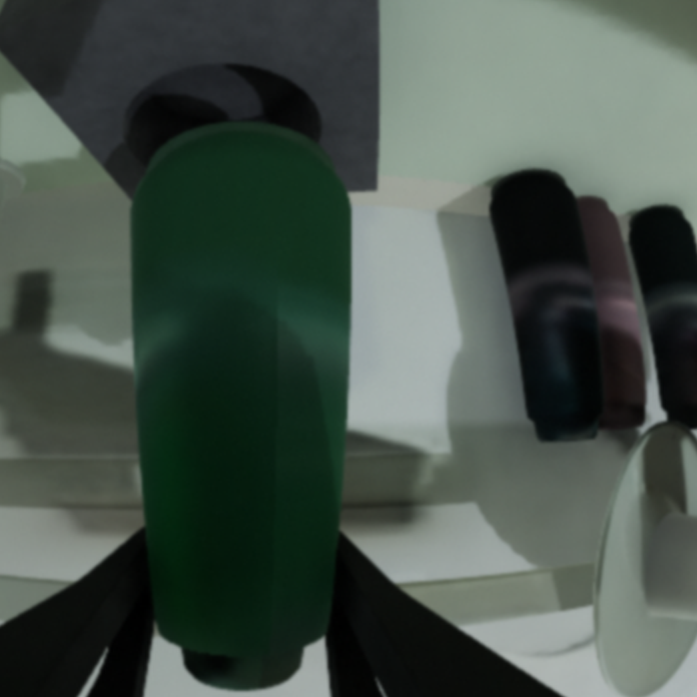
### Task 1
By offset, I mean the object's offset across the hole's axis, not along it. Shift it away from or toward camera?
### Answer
Away
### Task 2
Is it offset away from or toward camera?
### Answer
Toward
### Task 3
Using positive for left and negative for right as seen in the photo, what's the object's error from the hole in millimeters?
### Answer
-5.0 mm
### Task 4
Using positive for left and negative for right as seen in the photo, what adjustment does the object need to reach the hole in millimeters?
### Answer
+5.0 mm
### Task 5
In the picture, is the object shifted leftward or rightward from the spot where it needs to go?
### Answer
It's shifted rightward.
